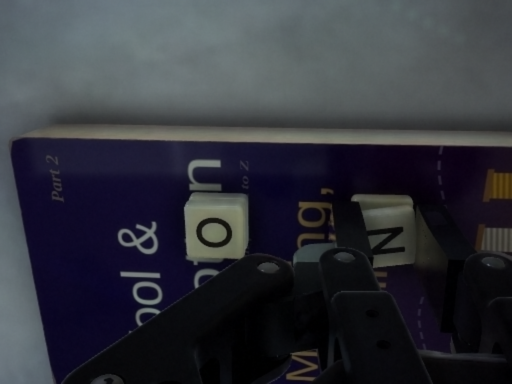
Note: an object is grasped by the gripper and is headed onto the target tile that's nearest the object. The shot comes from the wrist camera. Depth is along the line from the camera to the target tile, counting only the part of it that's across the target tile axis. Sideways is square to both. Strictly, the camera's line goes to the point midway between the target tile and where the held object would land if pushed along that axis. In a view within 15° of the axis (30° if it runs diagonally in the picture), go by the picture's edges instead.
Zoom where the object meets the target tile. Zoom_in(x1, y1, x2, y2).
zoom_in(330, 180, 450, 300)
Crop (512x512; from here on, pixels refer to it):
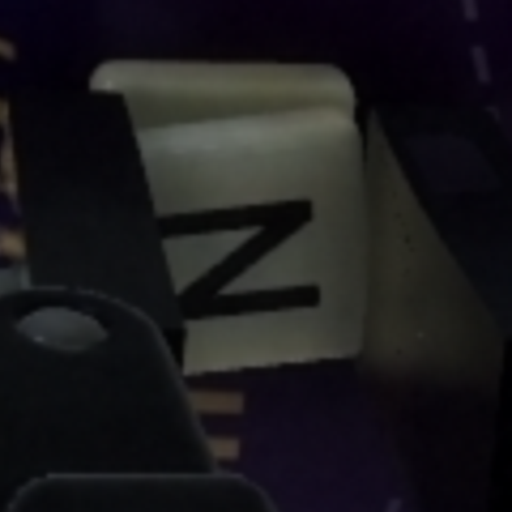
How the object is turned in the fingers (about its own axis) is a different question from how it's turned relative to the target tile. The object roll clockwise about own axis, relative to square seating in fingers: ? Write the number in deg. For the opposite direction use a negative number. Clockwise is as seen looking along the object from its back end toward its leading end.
-10
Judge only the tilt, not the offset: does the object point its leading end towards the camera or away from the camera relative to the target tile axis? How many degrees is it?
0°
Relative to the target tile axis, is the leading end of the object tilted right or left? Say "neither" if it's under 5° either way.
neither
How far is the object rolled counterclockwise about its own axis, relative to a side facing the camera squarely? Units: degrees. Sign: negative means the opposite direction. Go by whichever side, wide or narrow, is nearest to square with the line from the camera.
-10
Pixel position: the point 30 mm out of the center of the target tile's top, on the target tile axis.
(288, 406)
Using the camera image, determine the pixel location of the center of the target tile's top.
(217, 200)
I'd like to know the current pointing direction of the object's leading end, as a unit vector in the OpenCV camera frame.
[0.09, -0.38, 0.92]
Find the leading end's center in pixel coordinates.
(230, 232)
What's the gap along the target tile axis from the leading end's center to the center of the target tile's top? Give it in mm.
1.0 mm
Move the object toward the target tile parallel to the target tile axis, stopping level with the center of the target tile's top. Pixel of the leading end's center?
(228, 227)
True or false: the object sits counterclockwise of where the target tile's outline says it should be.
True.
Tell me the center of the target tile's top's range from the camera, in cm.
17.6 cm
